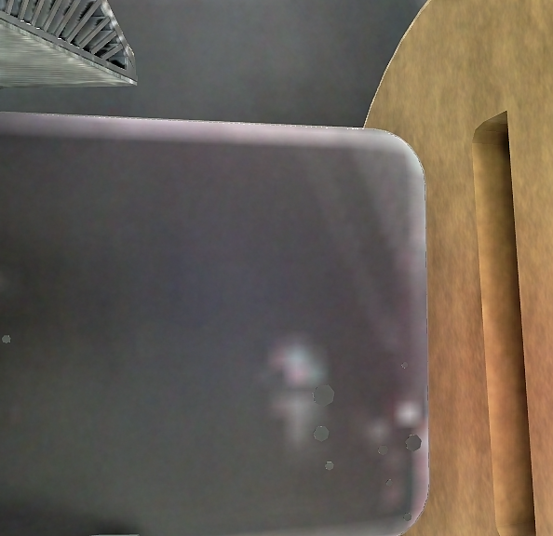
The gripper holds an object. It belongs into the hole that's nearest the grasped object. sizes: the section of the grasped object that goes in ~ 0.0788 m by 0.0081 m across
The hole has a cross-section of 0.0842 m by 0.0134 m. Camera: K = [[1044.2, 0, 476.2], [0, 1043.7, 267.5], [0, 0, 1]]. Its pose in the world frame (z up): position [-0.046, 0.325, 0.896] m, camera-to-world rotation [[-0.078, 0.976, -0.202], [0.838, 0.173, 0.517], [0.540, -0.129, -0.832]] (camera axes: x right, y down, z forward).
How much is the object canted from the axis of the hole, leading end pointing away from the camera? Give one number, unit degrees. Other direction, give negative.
-12
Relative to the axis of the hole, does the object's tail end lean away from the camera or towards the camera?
away
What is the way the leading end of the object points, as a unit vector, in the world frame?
[-0.15, 0.97, 0.20]
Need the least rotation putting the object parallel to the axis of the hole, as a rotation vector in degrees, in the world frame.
[-12, -2, 1]
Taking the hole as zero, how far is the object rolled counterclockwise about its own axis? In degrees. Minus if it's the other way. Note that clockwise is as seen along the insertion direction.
-6
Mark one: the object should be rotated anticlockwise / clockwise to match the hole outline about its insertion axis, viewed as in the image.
anticlockwise
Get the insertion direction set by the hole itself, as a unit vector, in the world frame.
[-0.17, 0.99, 0.00]
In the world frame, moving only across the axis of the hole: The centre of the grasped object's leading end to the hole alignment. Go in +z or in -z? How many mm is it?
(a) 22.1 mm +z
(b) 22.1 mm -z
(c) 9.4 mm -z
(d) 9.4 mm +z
d
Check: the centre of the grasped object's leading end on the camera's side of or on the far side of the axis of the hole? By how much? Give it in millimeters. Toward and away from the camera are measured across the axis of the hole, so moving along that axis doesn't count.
9.3 mm to the far side
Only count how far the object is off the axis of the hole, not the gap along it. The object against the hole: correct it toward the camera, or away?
toward the camera
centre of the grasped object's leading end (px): (422, 333)
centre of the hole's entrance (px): (502, 328)
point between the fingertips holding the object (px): (104, 339)
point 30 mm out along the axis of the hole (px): (364, 331)
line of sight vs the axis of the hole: 56°
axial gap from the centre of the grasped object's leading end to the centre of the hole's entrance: 12.6 mm
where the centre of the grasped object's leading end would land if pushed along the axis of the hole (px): (476, 331)
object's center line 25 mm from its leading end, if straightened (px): (304, 336)
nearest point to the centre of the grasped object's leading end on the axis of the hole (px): (447, 329)
